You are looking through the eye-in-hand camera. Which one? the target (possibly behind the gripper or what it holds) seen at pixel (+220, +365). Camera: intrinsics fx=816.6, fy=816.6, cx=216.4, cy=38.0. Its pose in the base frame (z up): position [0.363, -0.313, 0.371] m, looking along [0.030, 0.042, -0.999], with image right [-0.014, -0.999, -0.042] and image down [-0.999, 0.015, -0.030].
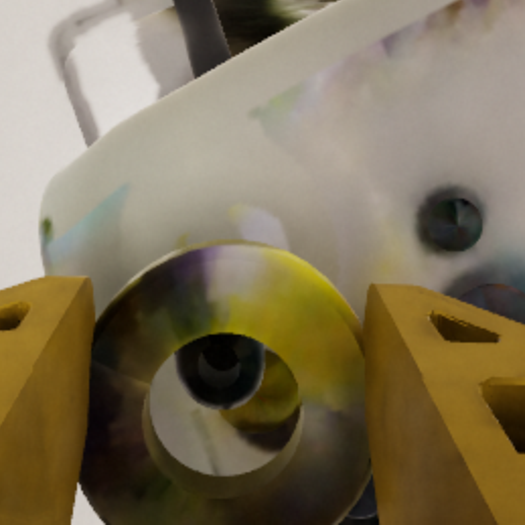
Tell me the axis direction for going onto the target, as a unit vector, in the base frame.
[0.00, 0.00, -1.00]
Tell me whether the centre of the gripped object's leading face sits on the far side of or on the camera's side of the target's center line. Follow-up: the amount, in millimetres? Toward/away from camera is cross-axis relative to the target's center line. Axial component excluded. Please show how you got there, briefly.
Leading end at (221, 394), target at (220, 365)
Gap along the axis ≈ 4.8 mm
Pushed straight on, it lands at (223, 379)
Its miss has a component of 12.8 px away from the camera
Scale that way ≈ 8.19 px/mm
Offset = 12.8 / 8.19 = 1.6 mm
So: far side, 1.6 mm
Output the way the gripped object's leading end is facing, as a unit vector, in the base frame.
[-0.01, 0.01, -1.00]
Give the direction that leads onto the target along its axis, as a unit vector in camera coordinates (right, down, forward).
[0.04, 0.03, 1.00]
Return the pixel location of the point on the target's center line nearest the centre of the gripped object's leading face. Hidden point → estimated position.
(218, 381)
